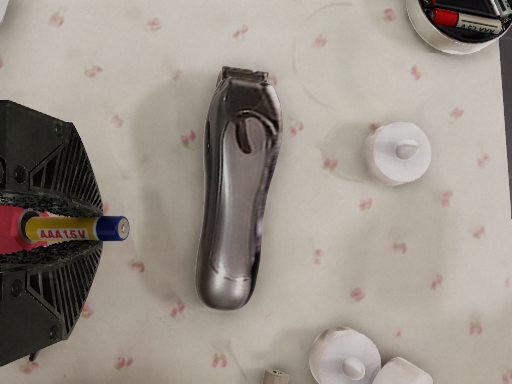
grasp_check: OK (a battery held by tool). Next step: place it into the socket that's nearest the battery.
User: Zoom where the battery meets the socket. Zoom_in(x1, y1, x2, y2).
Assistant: zoom_in(0, 150, 160, 310)
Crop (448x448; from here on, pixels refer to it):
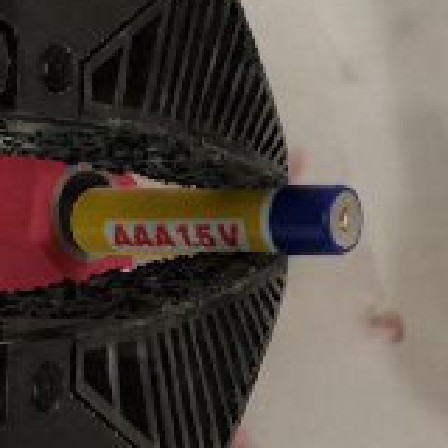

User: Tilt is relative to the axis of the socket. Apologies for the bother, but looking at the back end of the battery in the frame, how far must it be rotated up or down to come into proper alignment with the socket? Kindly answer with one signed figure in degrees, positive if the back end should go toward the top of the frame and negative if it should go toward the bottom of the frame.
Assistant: +3.4°

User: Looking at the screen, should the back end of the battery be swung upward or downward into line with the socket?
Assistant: upward

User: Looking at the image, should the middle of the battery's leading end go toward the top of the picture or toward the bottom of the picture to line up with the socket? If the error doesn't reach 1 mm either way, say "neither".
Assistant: up

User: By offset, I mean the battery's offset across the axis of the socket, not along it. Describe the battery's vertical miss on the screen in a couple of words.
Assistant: Too far down

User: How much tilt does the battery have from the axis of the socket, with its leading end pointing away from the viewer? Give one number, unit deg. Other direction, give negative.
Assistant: 0.2

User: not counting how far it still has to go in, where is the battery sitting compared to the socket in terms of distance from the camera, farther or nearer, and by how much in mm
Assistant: nearer, 4 mm

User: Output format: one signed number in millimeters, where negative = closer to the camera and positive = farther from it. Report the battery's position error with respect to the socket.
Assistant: -4

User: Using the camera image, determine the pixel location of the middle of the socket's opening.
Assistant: x=89, y=211

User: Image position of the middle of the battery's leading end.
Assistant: x=92, y=220

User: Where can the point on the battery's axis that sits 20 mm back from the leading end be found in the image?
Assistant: x=205, y=220

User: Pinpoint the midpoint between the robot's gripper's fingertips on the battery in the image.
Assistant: x=243, y=220

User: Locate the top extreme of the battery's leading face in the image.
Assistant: x=91, y=187

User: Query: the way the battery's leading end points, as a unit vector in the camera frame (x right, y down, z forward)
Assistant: [-0.96, 0.03, 0.29]

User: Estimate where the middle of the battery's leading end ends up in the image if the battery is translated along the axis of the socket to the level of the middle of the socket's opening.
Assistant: x=71, y=222

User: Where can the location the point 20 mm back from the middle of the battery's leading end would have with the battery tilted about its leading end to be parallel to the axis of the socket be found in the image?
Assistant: x=204, y=212
